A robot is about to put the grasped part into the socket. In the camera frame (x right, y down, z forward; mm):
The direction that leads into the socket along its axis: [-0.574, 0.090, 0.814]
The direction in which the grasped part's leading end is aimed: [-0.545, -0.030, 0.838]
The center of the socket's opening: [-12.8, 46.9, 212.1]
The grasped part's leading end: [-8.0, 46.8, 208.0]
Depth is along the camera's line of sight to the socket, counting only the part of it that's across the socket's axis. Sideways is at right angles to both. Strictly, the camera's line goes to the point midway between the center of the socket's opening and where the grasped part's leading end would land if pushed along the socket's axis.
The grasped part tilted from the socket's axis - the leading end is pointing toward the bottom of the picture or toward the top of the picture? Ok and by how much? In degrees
up, 7 degrees
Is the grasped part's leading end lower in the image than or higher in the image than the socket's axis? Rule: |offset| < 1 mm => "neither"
neither
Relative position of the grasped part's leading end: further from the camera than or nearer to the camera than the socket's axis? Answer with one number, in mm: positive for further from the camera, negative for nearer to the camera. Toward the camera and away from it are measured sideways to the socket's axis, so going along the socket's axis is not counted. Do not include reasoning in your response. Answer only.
+2
